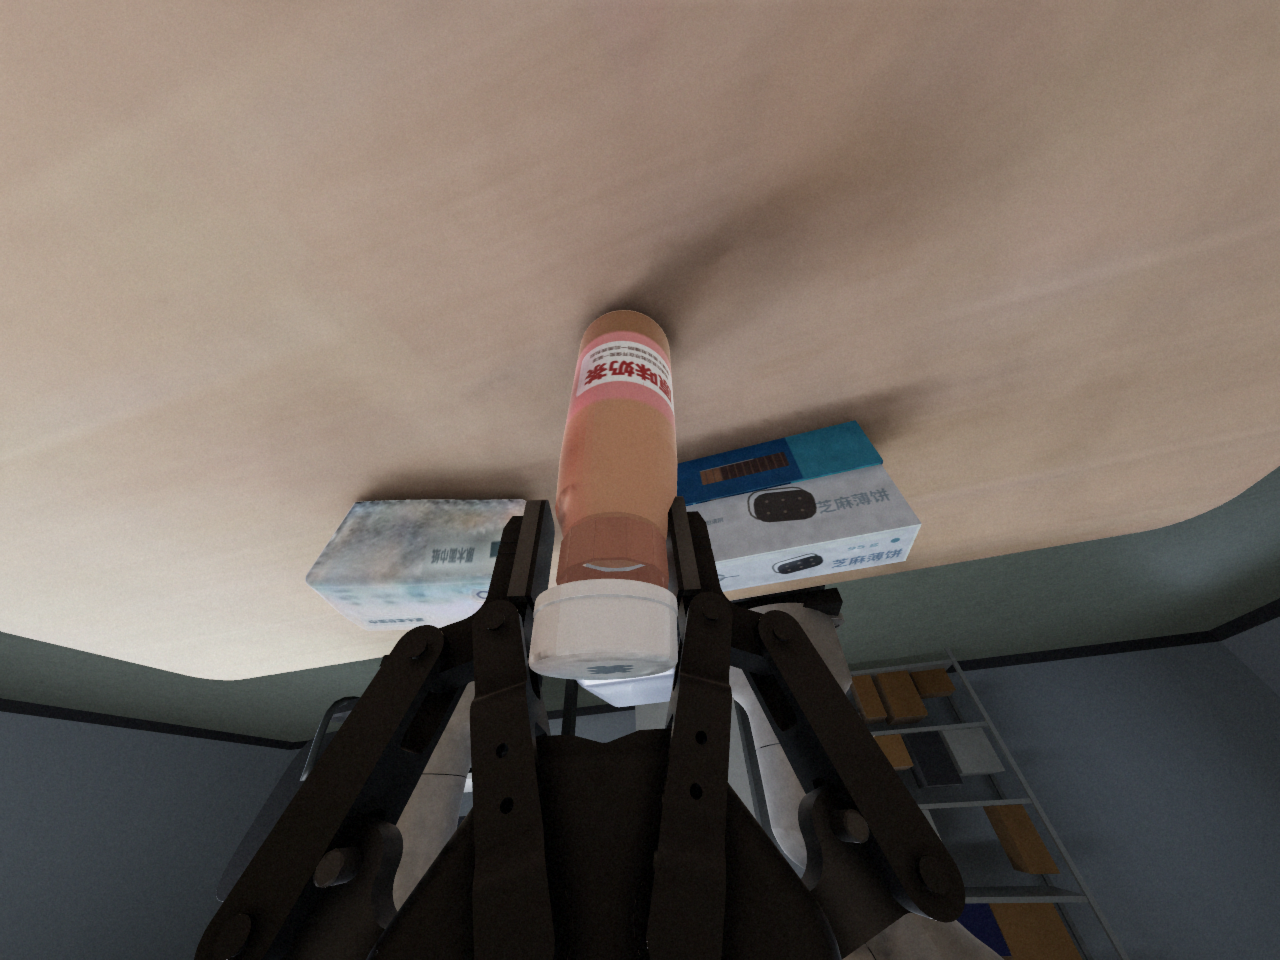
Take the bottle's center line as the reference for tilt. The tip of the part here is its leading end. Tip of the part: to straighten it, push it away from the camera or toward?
Away

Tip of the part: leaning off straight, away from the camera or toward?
Toward

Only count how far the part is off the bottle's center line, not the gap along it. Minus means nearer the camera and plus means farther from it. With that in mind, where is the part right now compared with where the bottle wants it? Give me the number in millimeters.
-3 mm

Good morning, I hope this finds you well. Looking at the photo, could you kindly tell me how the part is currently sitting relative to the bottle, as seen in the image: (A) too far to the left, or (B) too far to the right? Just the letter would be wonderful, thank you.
A

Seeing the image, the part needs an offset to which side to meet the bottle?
The right
